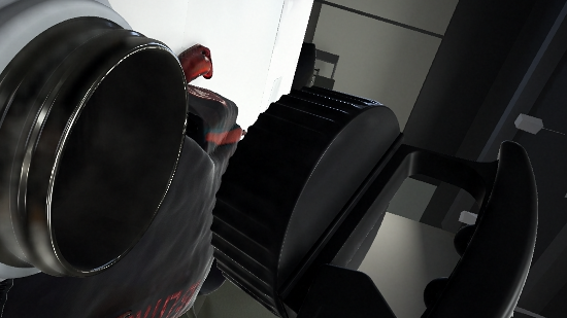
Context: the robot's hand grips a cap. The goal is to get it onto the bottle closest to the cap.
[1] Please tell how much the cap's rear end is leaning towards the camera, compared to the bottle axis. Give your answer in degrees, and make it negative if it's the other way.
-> +27.0

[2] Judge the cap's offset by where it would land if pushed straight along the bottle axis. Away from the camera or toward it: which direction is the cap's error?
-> Away from the camera.
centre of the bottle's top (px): [137, 161]
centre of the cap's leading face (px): [289, 188]
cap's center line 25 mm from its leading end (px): [355, 219]
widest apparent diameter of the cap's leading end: 213 px
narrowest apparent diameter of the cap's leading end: 110 px
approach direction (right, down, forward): [-0.96, -0.29, 0.05]
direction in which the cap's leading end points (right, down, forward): [-0.80, -0.33, 0.50]
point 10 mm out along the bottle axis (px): [175, 173]
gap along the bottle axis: 35.4 mm
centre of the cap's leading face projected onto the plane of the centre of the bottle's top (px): [187, 156]
